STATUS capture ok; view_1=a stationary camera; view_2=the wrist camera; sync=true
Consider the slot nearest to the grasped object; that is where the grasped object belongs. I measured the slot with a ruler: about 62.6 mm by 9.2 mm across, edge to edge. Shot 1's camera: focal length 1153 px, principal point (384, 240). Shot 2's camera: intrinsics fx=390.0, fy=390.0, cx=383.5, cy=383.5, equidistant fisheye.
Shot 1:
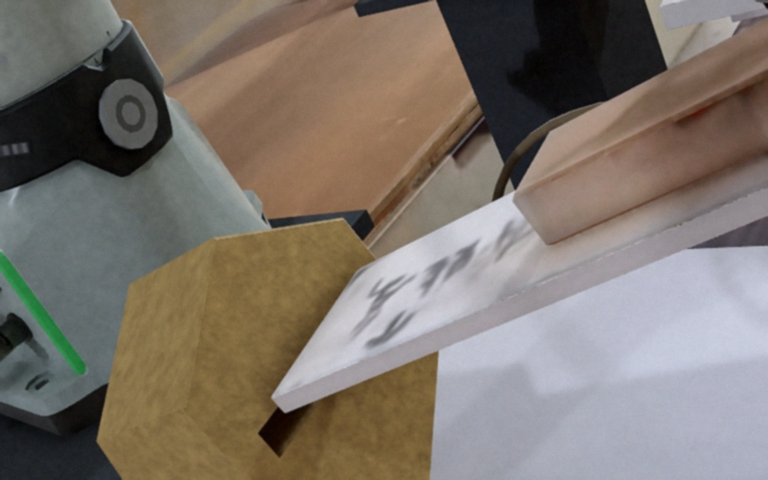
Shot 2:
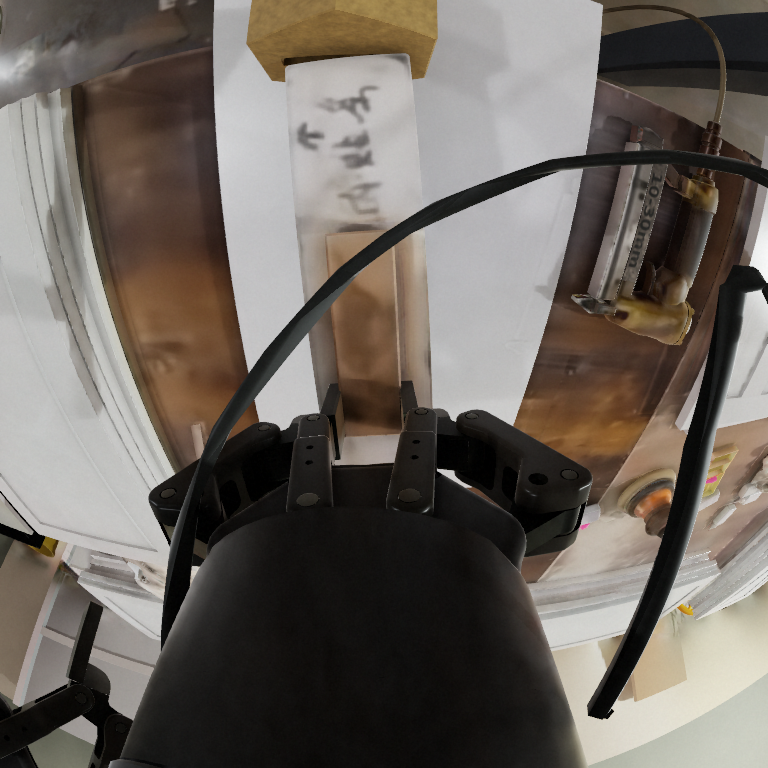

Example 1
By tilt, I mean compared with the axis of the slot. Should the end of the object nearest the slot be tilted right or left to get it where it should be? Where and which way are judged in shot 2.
right
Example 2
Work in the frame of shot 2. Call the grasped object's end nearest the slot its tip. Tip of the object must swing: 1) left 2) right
2
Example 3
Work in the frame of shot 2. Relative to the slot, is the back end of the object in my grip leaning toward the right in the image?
Yes
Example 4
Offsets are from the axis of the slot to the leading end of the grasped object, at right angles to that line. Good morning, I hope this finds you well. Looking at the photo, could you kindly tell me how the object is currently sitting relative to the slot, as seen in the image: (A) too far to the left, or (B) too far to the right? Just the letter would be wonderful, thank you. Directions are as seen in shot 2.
B
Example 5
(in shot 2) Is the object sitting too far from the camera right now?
No
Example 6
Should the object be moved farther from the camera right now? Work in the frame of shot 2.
Yes
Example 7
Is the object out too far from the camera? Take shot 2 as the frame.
No
